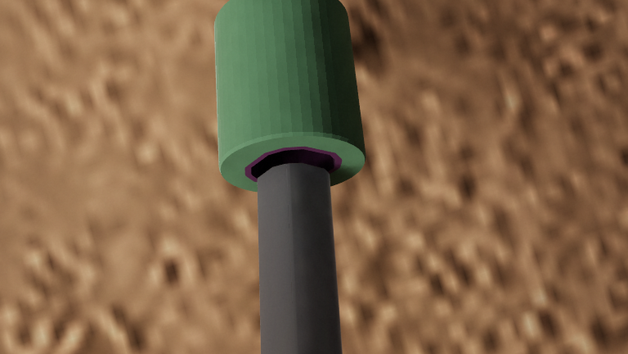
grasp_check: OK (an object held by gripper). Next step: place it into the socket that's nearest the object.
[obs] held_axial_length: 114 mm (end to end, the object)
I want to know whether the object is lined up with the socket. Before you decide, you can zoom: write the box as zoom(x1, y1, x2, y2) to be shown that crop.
zoom(140, 54, 440, 354)
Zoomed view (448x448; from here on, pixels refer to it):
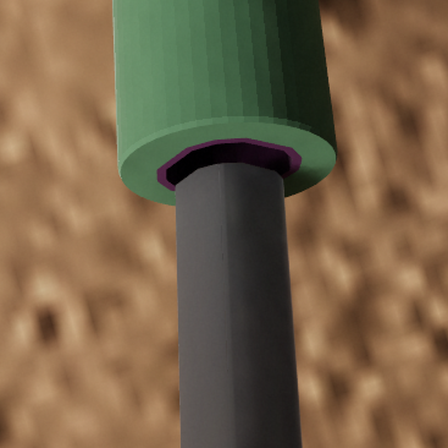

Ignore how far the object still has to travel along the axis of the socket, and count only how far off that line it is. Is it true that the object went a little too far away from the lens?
Yes

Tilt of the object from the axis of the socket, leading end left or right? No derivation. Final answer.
right

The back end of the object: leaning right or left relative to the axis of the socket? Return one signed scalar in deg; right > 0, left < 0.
-2

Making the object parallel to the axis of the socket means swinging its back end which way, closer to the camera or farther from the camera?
farther

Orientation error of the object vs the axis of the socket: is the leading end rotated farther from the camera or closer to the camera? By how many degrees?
farther, 3°
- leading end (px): (228, 187)
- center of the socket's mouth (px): (228, 169)
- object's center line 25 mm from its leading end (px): (239, 406)
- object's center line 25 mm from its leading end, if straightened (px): (246, 408)
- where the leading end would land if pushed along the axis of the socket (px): (228, 180)
